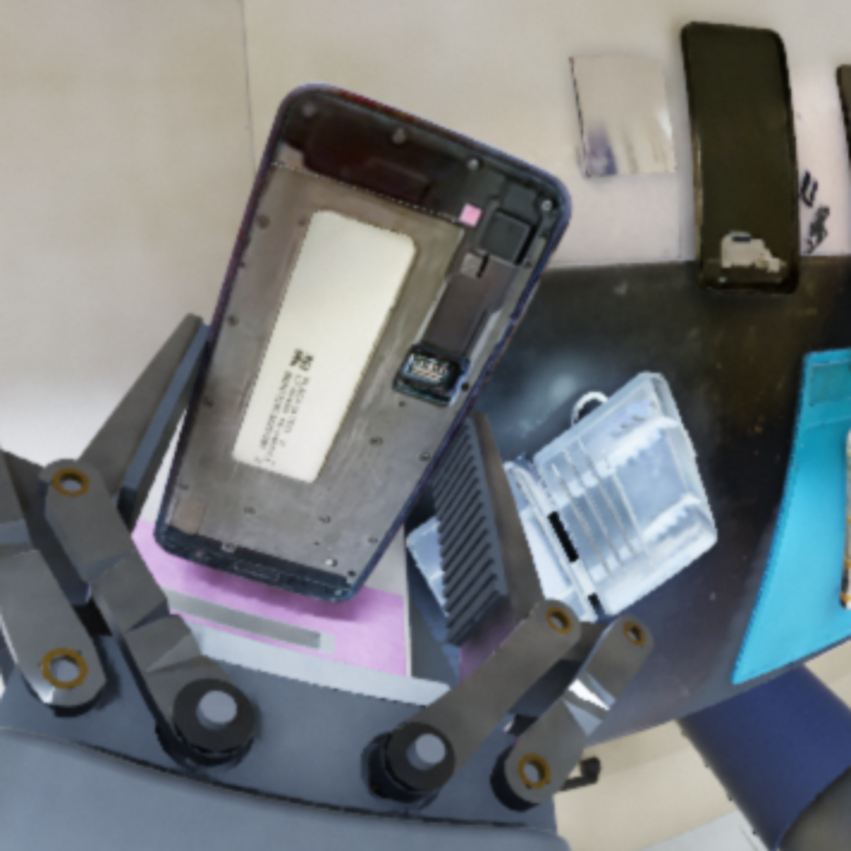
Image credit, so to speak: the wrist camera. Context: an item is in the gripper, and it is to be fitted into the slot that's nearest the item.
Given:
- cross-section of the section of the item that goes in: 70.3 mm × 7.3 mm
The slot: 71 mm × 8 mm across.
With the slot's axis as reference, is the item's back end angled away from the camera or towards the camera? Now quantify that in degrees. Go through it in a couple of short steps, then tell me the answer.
Leading end at (251, 573)
50 mm back along its center line: (298, 469)
If it were straight, that would be at (300, 468)
The difference has a component of 1.4 px towards the camera
At about 2.14 px/mm, that's 1.4 / 2.14 = 0.7 mm
Its back end leans asin(0.7 / 50) = 1° that way, so its leading end points away from the camera
So: towards, 1°
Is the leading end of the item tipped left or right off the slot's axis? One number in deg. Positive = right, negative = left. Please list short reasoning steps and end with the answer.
Leading end at (251, 573)
50 mm back along its center line: (298, 469)
If it were straight, that would be at (300, 468)
The difference has a component of 1.3 px left
At about 3.5 px/mm, that's 1.3 / 3.5 = 0.4 mm
Its back end leans asin(0.4 / 50) = 0° that way
So: 0
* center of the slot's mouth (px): (227, 616)
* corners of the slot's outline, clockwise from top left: (136, 578), (320, 632), (319, 649), (130, 594)
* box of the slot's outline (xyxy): [130, 578, 320, 649]
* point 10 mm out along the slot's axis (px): (234, 601)
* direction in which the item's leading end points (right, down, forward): [-0.31, 0.83, 0.47]
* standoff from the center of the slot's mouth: 25.4 mm
